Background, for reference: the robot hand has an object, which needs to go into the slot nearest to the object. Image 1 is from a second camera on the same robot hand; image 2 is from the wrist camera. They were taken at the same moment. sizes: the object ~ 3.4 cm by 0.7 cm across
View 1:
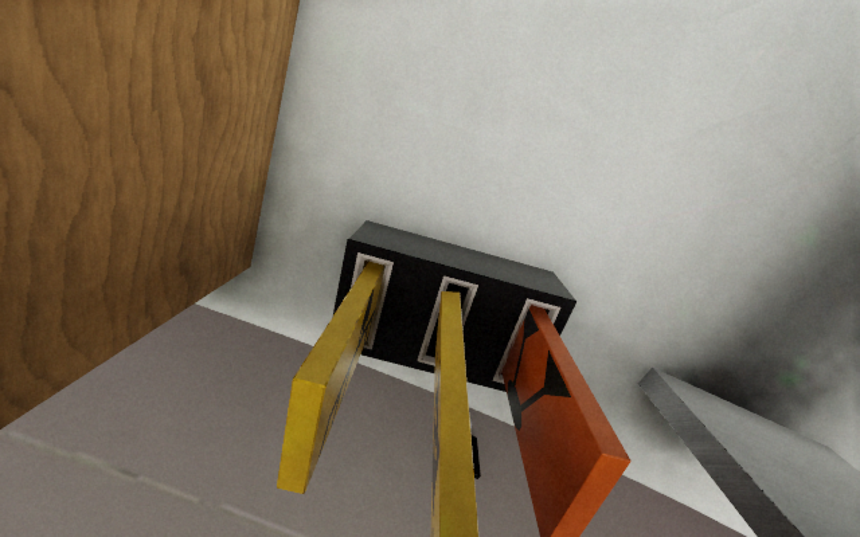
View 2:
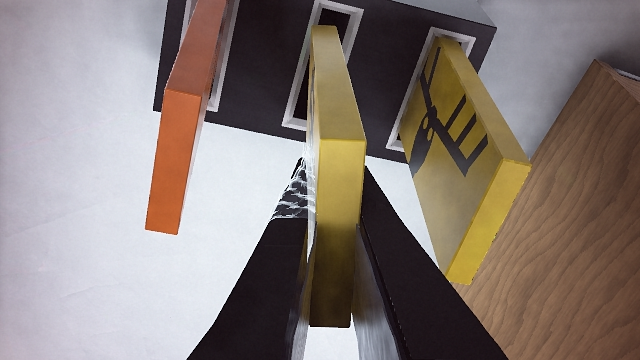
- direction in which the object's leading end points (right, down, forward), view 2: [-0.03, -0.41, 0.91]
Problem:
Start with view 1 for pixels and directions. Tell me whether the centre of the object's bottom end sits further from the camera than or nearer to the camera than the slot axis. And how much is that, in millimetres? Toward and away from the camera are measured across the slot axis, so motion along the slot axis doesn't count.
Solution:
nearer, 2 mm
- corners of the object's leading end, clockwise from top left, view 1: [440, 290], [459, 291], [451, 358], [435, 357]
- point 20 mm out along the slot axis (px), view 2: [323, 101]
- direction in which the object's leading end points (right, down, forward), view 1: [0.03, -0.51, 0.86]
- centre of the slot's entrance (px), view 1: [446, 325]
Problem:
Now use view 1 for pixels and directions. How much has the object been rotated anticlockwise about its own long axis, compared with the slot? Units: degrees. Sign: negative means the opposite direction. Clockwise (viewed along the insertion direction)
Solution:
11
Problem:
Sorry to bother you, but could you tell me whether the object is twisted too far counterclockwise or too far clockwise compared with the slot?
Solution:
Counterclockwise
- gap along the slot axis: 5 mm
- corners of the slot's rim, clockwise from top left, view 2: [319, 5], [355, 14], [321, 129], [288, 122]
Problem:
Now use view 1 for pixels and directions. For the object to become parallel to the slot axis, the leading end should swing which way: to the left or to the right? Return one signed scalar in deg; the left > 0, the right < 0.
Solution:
-1
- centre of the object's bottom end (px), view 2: [320, 84]
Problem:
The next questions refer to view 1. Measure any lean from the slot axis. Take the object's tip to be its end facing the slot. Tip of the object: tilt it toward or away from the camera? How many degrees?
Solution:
Away, 10°
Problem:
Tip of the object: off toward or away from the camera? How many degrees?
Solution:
Toward, 10°
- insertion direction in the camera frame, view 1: [0.05, -0.36, 0.93]
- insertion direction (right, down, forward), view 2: [-0.04, -0.55, 0.83]
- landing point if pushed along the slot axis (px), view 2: [319, 77]
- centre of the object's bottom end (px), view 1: [446, 326]
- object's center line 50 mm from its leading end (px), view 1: [448, 450]
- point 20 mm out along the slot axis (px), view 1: [445, 354]
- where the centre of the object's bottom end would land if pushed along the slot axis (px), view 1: [446, 320]
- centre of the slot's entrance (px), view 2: [320, 70]
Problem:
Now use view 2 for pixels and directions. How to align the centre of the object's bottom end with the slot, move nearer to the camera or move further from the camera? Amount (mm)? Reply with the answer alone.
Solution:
nearer, 2 mm
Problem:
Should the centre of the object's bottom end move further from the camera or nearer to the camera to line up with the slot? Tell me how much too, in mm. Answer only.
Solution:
nearer, 2 mm
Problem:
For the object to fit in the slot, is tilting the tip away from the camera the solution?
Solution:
No
